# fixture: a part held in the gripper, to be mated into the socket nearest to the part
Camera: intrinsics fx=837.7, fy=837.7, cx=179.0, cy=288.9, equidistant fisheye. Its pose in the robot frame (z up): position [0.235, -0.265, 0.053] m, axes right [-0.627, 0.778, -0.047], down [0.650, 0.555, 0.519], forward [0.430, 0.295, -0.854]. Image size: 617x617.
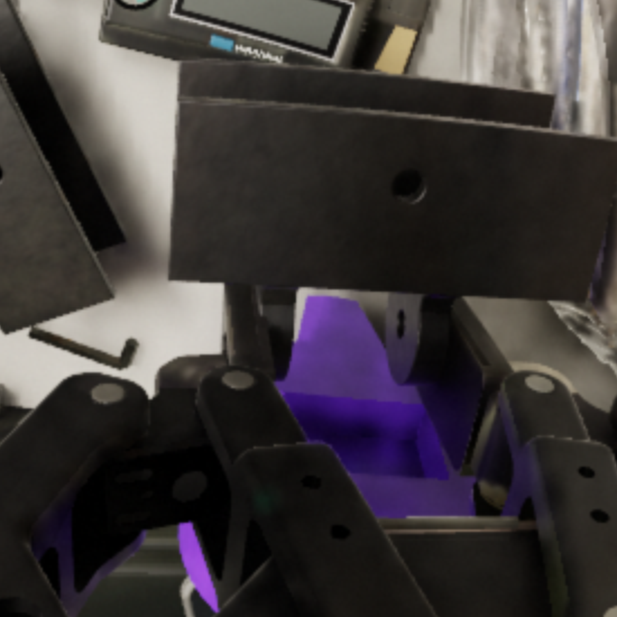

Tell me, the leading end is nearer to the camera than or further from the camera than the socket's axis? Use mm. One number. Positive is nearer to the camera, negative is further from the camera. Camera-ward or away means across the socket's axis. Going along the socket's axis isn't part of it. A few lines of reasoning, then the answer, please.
Leading end at (335, 373), socket at (360, 434)
Gap along the axis ≈ 20.5 mm
Pushed straight in, it lands at (315, 448)
Its miss has a component of 26.0 px nearer to the camera
Scale that way ≈ 2.9 px/mm
Offset = 26.0 / 2.9 = 9.0 mm
=> 9.0
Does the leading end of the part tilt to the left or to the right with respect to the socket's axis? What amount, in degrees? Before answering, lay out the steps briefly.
Leading end at (335, 373)
50 mm back along its center line: (373, 133)
If it were straight, that would be at (390, 142)
The difference has a component of 19.9 px to the left
At about 5.69 px/mm, that's 19.9 / 5.69 = 3.5 mm
Its tail end leans asin(3.5 / 50) = 4° that way, so its leading end points to the right
=> 4° right
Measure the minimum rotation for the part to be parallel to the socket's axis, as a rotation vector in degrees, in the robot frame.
[-2, 4, -3]
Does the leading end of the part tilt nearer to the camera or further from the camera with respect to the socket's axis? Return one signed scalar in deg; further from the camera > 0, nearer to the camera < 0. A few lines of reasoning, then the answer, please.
If it were straight, the part would be seen about 55° from end-on
It's seen about 58° from end-on
Its tail end leans 58 - 55 = 3° further from the camera, so its leading end points nearer to the camera
=> -3
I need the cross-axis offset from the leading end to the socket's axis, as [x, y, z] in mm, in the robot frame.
[-5.9, 9.0, -6.2]
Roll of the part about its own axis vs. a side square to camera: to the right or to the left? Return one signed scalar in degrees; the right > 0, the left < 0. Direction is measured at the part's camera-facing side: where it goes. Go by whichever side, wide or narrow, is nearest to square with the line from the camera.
14
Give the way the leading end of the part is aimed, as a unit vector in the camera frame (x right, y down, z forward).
[-0.06, 0.89, 0.45]
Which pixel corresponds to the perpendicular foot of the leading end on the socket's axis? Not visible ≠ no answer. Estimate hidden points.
(381, 361)
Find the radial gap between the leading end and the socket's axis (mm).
12.4
